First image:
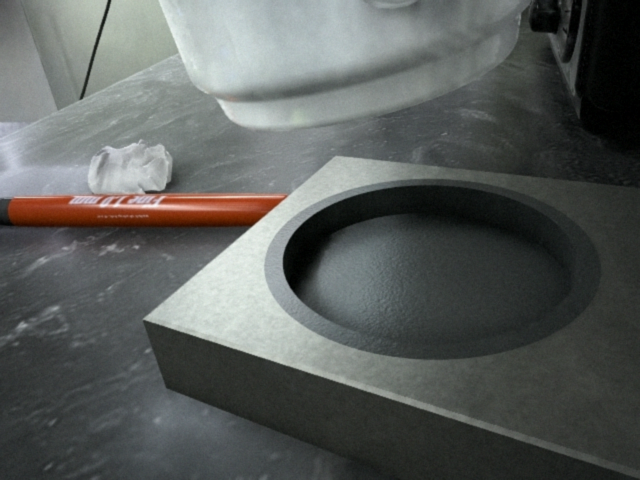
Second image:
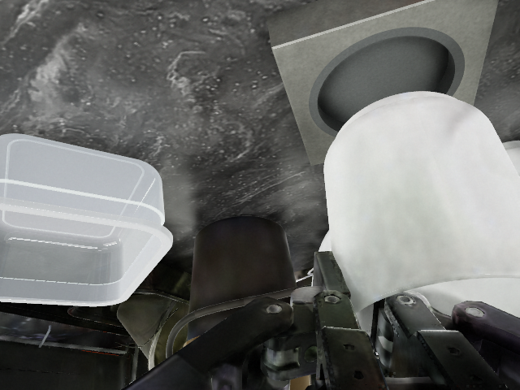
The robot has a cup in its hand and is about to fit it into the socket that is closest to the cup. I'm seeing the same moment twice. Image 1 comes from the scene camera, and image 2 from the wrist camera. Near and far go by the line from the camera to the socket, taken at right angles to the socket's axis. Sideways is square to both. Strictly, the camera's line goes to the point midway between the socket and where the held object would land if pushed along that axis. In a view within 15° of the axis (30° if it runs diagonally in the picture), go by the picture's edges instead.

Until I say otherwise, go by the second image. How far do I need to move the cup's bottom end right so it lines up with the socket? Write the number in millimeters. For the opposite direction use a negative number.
0.7
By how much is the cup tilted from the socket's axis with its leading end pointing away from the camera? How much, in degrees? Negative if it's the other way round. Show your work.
If it were straight, the cup would be seen about 57° from end-on
It's seen about 48° from end-on
Its back end leans 57 - 48 = 9° towards the camera, so its leading end points away from the camera
Final answer: 9
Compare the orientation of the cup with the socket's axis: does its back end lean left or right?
left
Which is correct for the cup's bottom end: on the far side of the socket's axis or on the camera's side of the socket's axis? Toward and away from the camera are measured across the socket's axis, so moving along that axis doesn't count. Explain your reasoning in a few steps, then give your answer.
The second image: leading end at (400, 145), socket at (384, 93)
The first image: leading end at (365, 76), socket at (422, 246)
Let g be the gap along the axis, d the offset away from the second image's camera, and s the offset to the right in the second image
s ≈ -0.7 mm
In the second image it looks 26.6 mm out along the axis: 0.76 g + 0.65 d = 26.6
In the first image it looks -13.2 mm across the axis (right is positive): 0.99 d + 0.14 s = -13.2
Solving: g = 46.3 mm, d = -13.2 mm
Final answer: camera's side
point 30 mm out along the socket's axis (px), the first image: (422, 141)
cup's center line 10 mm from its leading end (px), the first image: (355, 32)
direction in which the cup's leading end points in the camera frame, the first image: [0.26, 0.84, 0.48]
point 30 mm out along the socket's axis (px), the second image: (398, 133)
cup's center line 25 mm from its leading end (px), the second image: (412, 184)
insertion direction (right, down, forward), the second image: [-0.09, -0.85, 0.51]
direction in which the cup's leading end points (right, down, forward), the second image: [0.01, -0.79, 0.62]
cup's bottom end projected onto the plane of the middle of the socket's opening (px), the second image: (377, 78)
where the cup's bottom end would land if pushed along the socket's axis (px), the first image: (374, 243)
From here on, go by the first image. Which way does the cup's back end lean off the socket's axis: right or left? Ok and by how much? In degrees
9° left
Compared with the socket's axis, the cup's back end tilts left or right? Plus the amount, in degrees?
9° left
